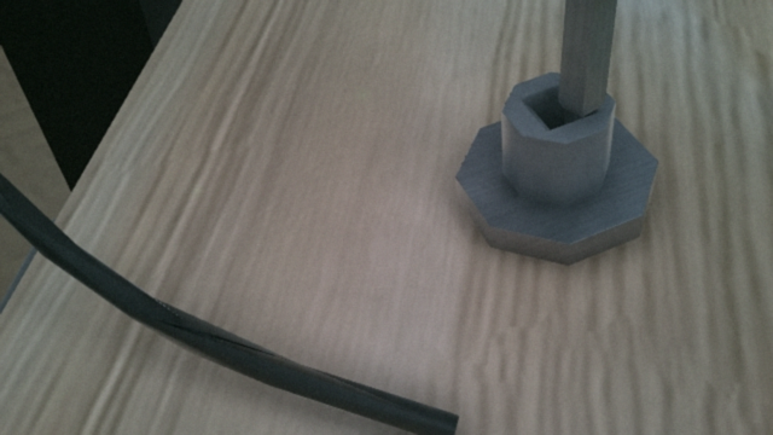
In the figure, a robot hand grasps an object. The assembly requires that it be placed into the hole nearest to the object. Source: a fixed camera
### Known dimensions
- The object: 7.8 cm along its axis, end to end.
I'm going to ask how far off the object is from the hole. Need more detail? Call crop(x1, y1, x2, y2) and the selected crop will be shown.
crop(470, 0, 670, 200)
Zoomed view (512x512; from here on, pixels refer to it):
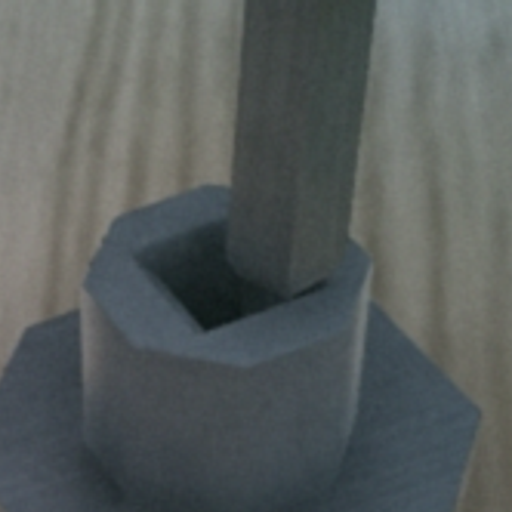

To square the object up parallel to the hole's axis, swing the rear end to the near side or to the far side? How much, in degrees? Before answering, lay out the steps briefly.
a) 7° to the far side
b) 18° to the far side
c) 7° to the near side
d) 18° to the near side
If it were straight, the object would be seen about 50° from end-on
It's seen about 57° from end-on
Its rear end leans 57 - 50 = 7° to the far side, so its leading end points to the near side
So: c

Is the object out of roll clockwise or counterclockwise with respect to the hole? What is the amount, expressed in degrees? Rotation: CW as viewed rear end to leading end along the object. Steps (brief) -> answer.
Across its leading end, its midline runs from (252, 259) to (315, 290)
Matched to the hole, that would run from (262, 255) to (305, 294)
So it's rolled about 18° counterclockwise
So: Counterclockwise, 18°

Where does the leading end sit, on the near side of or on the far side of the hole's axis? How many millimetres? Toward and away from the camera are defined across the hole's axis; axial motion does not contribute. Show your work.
Leading end at (283, 275), hole at (225, 269)
Gap along the axis ≈ 1.0 mm
Pushed straight in, it lands at (283, 283)
Its miss has a component of 12.8 px to the near side
Scale that way ≈ 7.25 px/mm
Offset = 12.8 / 7.25 = 1.8 mm
So: Near side, 1.8 mm

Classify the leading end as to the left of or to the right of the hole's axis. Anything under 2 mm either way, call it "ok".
Right

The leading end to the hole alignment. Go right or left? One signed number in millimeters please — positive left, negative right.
+5.0

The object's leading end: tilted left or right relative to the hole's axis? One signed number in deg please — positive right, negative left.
-1
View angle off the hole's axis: 50°
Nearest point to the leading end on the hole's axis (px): (226, 260)
